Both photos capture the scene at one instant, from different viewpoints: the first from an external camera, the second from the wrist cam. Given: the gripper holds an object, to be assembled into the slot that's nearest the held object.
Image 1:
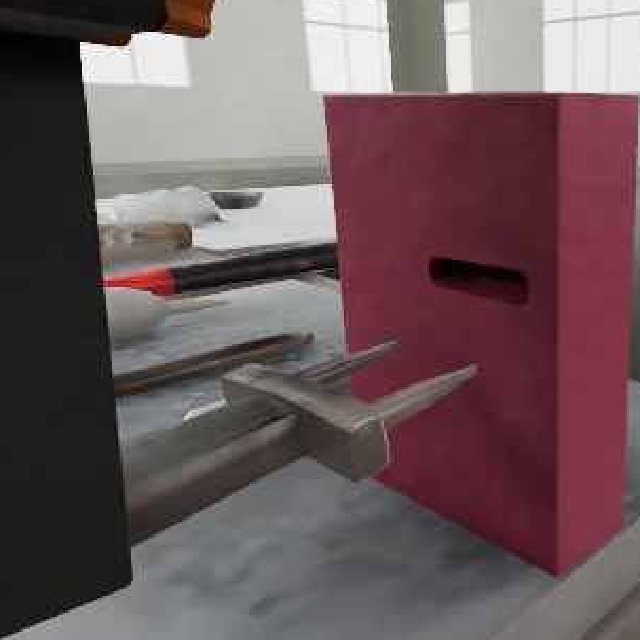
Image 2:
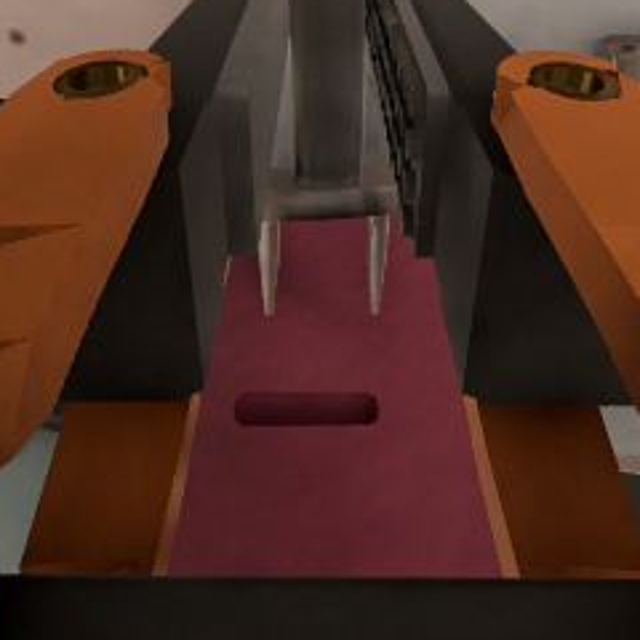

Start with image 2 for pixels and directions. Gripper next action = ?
Swing the object's back end 7° toward the camera, pivoting on its leading end. Shift the object 3 mm left and 15 mm toward the camera. Then slide it straight in.
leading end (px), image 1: x=434, y=355
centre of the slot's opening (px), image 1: x=475, y=279
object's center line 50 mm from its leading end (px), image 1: x=193, y=472
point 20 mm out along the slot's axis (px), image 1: x=398, y=297
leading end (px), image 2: x=321, y=312
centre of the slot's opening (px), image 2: x=306, y=408
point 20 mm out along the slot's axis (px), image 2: x=305, y=334
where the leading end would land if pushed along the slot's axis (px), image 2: x=321, y=345
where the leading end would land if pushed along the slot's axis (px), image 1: x=468, y=344
